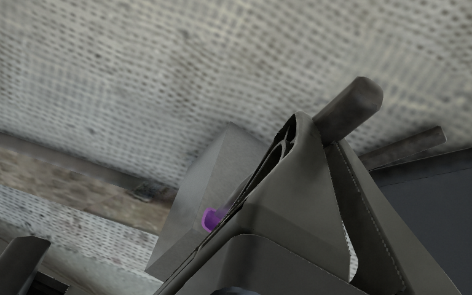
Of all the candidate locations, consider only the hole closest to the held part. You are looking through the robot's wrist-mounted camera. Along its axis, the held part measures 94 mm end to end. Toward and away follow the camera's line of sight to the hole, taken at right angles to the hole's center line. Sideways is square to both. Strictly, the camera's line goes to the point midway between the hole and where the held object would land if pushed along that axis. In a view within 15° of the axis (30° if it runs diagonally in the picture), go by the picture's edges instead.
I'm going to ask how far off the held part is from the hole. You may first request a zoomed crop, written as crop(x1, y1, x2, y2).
crop(170, 170, 270, 270)
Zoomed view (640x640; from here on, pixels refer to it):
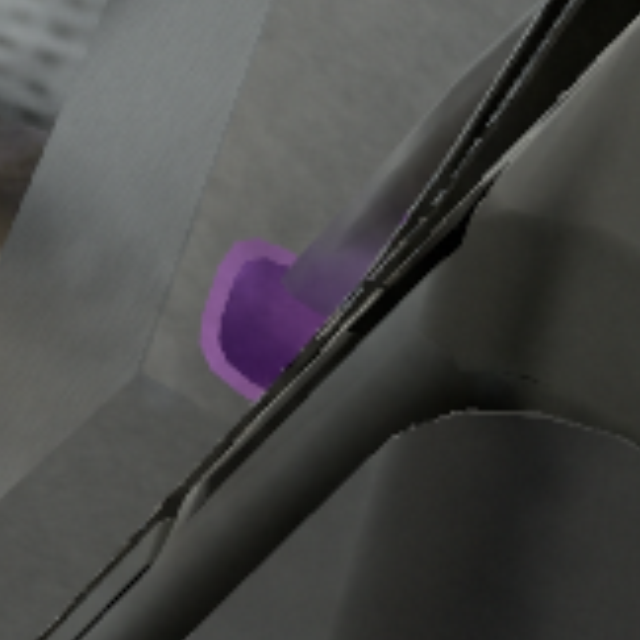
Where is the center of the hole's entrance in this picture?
(290, 336)
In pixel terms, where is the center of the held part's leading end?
(328, 301)
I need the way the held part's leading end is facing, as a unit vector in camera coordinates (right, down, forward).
[-0.43, 0.46, 0.78]
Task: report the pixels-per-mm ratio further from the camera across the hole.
11.8
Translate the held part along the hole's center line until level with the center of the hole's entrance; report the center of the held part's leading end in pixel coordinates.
(306, 319)
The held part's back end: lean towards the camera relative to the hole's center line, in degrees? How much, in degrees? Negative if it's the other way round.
11
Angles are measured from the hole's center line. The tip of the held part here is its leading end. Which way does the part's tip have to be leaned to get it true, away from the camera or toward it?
Toward
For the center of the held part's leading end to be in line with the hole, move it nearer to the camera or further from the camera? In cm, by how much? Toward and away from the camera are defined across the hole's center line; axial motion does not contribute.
nearer, 0.20 cm
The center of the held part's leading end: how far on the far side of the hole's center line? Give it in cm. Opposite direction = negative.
0.20
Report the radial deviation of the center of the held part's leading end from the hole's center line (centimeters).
0.20 cm
